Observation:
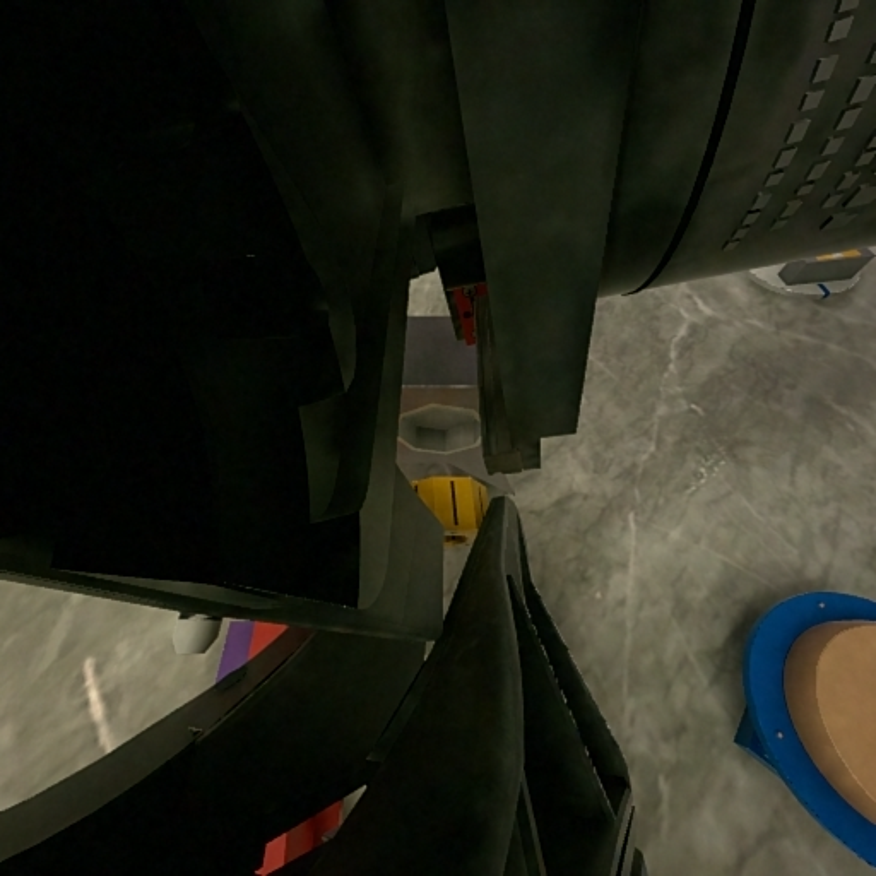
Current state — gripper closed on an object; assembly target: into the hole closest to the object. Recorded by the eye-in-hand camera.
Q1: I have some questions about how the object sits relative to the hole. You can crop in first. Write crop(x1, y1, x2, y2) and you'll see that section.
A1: crop(350, 340, 540, 530)
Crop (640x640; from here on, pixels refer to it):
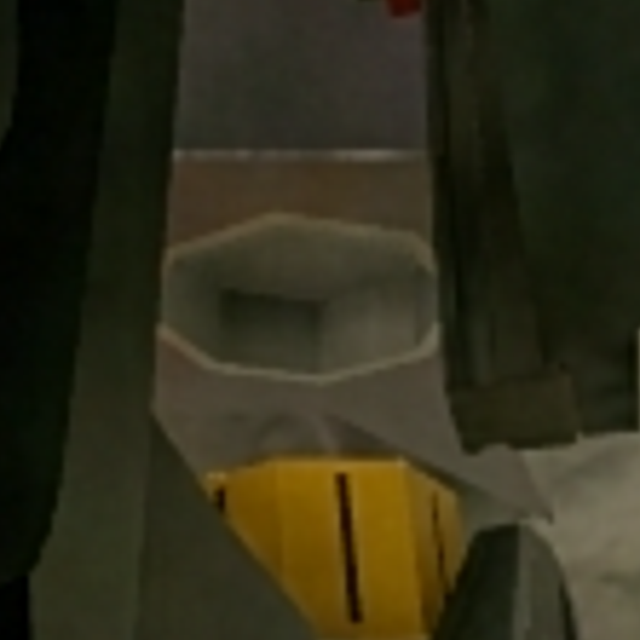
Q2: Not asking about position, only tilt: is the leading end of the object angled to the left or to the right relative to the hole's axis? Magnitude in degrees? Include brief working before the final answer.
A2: Leading end at (299, 505)
10 mm back along its center line: (306, 600)
If it were straight, that would be at (298, 599)
The difference has a component of 8.0 px to the right
At about 9.95 px/mm, that's 8.0 / 9.95 = 0.8 mm
Its tail end leans asin(0.8 / 10) = 5° that way, so its leading end points to the left
Final answer: left, 5°
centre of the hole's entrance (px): (301, 308)
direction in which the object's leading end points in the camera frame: [-0.07, -0.89, 0.45]
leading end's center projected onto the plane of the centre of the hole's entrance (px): (300, 307)
